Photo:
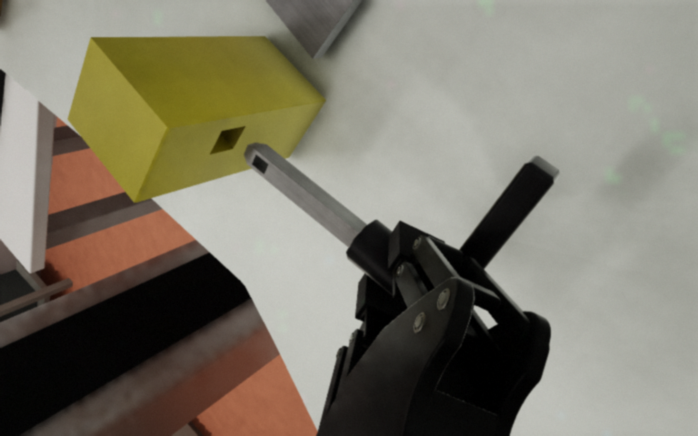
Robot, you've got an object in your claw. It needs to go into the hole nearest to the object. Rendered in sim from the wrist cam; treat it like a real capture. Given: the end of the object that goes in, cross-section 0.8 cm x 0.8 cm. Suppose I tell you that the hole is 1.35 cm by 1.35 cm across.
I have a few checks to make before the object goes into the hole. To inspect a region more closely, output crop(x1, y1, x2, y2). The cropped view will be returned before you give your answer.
crop(160, 70, 330, 240)
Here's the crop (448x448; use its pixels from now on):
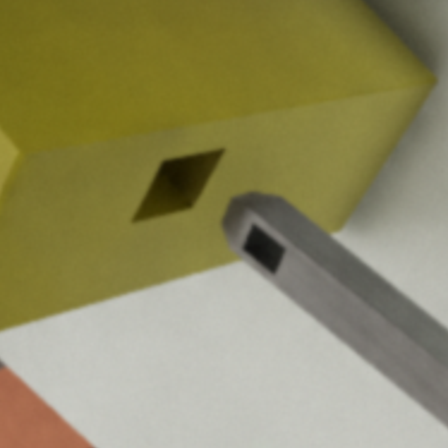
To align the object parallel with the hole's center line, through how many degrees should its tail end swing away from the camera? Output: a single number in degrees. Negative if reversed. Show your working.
If it were straight, the object would be seen about 66° from end-on
It's seen about 63° from end-on
Its tail end leans 66 - 63 = 3° toward the camera, so its leading end points away from the camera
Answer: 3
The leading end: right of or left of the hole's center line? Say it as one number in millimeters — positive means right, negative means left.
4.4
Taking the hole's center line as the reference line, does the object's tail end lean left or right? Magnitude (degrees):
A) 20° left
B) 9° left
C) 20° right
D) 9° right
D
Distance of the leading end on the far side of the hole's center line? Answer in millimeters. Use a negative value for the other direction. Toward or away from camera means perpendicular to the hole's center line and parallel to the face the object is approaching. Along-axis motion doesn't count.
-8.8
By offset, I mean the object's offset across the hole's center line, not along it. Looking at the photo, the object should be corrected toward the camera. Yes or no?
No
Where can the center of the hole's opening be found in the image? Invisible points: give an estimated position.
[178, 185]
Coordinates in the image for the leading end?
[236, 207]
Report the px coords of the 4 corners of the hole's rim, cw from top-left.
[163, 160], [226, 148], [192, 208], [130, 223]
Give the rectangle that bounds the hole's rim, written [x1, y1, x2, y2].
[130, 148, 226, 223]
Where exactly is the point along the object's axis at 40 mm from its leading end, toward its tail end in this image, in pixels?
[437, 369]
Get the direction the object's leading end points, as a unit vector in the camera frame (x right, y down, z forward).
[-0.76, -0.61, 0.24]
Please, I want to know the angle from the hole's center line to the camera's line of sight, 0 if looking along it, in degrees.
64°
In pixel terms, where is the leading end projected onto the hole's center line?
[229, 243]
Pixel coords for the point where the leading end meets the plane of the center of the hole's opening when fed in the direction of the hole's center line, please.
[182, 146]
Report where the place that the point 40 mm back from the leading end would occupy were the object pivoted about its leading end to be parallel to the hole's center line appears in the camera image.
[409, 402]
